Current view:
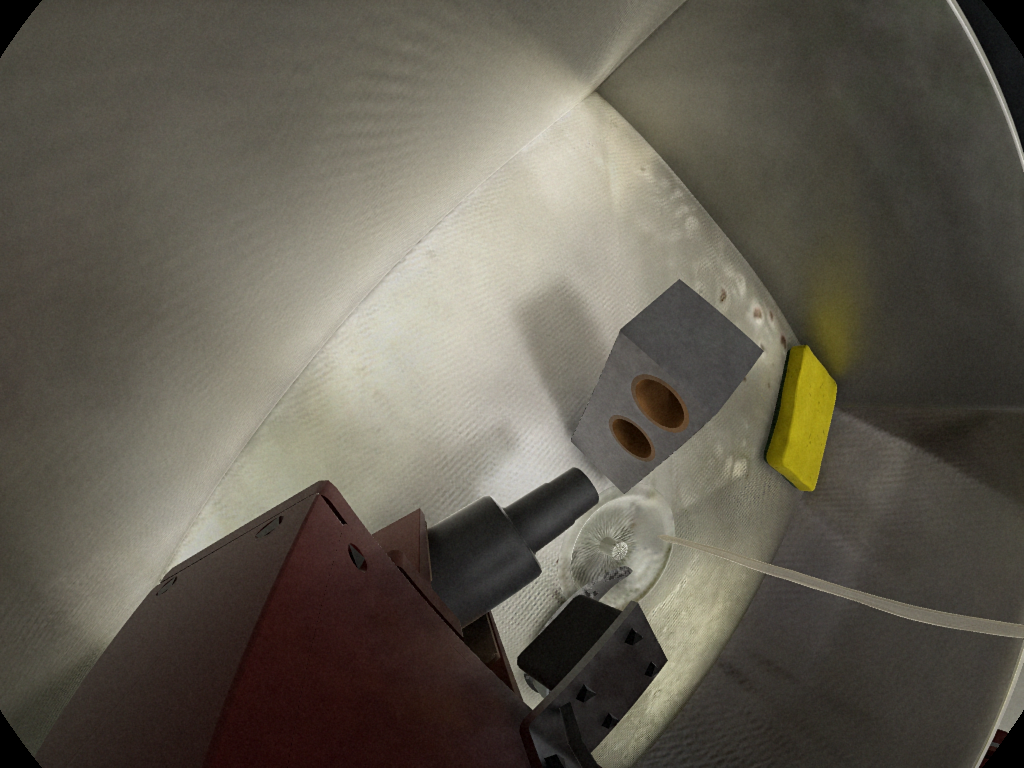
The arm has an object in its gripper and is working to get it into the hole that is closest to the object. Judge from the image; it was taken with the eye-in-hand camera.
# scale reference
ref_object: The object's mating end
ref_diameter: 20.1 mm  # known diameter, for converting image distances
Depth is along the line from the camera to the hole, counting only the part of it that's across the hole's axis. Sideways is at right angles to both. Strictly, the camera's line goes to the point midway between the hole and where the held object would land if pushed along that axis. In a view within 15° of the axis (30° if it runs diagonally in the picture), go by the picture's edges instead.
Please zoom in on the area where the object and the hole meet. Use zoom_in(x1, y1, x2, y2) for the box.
zoom_in(470, 320, 780, 630)
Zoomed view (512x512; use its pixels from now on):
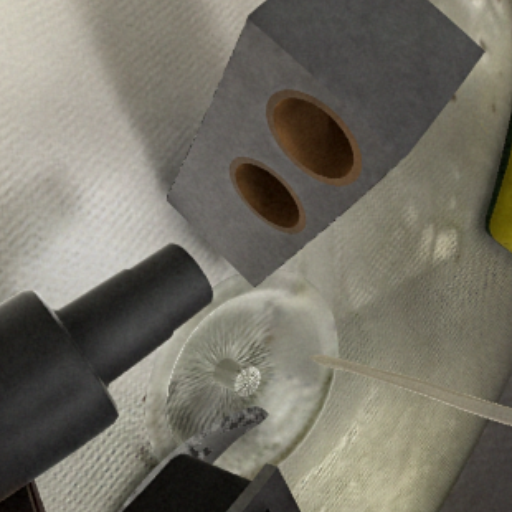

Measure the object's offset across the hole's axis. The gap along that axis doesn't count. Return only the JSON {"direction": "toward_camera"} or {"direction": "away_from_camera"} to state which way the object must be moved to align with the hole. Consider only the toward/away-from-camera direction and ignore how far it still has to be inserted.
{"direction": "away_from_camera"}

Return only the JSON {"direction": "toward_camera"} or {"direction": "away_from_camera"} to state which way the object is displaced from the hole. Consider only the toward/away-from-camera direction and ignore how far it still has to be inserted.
{"direction": "toward_camera"}

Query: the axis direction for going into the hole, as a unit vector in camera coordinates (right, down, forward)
[0.74, -0.58, 0.34]

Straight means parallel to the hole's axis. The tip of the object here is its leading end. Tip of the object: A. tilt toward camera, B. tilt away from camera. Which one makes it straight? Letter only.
B

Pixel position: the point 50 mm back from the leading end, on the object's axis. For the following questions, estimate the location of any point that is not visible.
(12, 393)

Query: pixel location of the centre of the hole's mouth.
(266, 196)

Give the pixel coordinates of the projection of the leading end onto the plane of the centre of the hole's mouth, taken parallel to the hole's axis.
(277, 185)

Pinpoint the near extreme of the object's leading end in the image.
(199, 263)

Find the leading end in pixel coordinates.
(192, 270)

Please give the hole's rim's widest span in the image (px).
83 px

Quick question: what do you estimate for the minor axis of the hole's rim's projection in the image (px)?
38 px

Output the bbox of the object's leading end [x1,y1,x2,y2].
[169, 240, 215, 300]

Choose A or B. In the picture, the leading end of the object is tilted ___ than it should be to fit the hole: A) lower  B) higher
A

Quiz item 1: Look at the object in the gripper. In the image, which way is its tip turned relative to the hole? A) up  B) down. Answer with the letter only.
B
